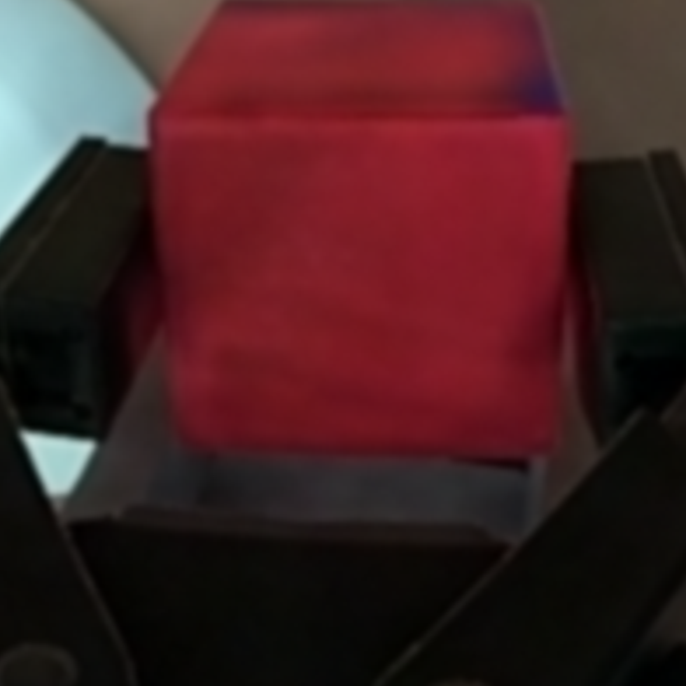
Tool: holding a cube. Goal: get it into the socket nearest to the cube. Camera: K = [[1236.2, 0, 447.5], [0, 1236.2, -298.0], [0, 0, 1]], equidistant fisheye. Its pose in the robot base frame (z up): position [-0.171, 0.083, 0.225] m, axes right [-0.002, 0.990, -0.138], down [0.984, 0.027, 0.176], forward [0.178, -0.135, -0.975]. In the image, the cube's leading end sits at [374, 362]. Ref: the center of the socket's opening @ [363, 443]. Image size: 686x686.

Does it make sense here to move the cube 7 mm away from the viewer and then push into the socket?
No. That move goes the wrong way. Swing the cube's tail end 6.9° to the right and 9.1° toward the viewer, pivoting on its leading end. Roll it 6.9° clockwise, as seen from its tail end. Move the cube 7 mm toward the viewer. Then slide it straight in.

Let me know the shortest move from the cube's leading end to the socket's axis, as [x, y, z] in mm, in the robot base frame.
[0.1, 0.6, 7.2]

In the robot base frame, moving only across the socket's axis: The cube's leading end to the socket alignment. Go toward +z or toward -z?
+z

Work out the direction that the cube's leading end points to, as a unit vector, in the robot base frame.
[0.99, 0.02, 0.14]

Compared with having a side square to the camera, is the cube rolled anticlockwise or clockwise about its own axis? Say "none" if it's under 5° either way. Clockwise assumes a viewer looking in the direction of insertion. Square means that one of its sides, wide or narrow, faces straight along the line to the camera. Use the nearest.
none
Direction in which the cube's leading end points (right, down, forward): [0.00, 1.00, 0.03]
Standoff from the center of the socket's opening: 10 mm
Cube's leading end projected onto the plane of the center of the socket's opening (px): [368, 411]
